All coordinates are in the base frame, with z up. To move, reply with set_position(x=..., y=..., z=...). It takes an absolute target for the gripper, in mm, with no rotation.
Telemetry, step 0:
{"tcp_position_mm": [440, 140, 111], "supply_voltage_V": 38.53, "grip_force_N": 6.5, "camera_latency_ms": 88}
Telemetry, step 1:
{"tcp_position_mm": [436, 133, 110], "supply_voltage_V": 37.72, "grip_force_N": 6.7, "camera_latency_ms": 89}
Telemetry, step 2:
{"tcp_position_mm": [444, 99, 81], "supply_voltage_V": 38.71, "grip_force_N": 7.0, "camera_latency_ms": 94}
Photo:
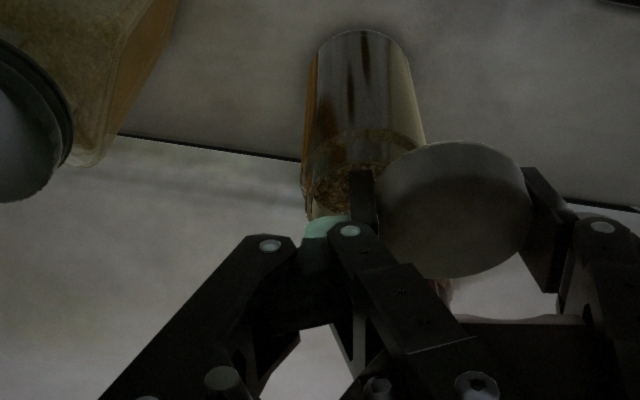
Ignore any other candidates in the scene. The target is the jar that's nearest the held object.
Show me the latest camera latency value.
94 ms
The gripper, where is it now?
[444, 99, 81]
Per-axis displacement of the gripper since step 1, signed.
[8, -34, -29]
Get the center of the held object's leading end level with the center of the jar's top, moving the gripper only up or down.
set_position(x=444, y=99, z=78)
